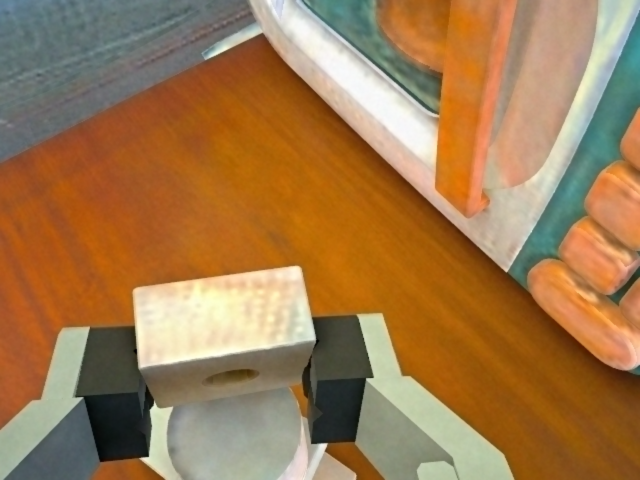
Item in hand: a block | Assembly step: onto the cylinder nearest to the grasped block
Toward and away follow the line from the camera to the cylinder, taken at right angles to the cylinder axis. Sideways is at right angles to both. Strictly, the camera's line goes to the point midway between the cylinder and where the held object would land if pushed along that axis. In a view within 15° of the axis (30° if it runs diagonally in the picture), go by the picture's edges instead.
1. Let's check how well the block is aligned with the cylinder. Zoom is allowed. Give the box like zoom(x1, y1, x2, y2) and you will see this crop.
zoom(60, 190, 350, 480)
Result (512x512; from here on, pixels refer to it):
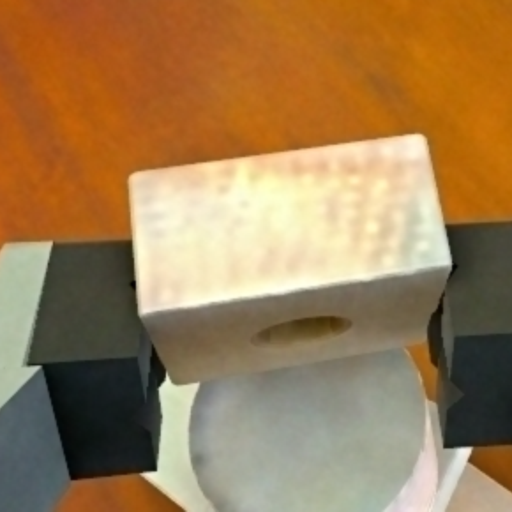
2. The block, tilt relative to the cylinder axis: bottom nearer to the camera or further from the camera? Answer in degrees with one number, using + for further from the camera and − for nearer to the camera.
7.3
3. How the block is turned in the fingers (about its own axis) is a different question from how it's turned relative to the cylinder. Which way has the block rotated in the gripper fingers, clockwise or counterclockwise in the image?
Counterclockwise
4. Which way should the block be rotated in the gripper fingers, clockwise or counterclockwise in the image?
Clockwise
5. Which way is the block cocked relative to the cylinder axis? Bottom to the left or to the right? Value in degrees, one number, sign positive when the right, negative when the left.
-5.4
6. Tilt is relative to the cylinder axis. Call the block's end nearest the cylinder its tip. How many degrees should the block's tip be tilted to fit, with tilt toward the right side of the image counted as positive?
5.4°
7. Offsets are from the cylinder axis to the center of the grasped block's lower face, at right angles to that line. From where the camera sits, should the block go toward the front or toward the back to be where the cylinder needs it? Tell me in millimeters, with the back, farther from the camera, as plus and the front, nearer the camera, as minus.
-10 mm
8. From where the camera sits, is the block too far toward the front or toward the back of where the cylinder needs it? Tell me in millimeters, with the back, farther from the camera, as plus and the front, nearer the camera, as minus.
+10 mm
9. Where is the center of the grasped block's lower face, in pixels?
(293, 305)
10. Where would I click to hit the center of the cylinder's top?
(307, 418)
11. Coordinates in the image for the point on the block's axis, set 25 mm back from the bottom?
(290, 232)
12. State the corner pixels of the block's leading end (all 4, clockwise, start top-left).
(161, 266), (404, 229), (426, 344), (172, 388)
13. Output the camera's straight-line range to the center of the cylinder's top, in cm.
13.9 cm
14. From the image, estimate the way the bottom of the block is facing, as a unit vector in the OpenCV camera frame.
[-0.12, 0.46, 0.88]
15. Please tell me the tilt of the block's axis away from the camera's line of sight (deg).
16.4 deg
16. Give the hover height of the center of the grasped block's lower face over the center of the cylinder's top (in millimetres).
9 mm
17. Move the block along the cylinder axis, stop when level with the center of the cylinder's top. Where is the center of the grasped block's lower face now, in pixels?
(304, 330)
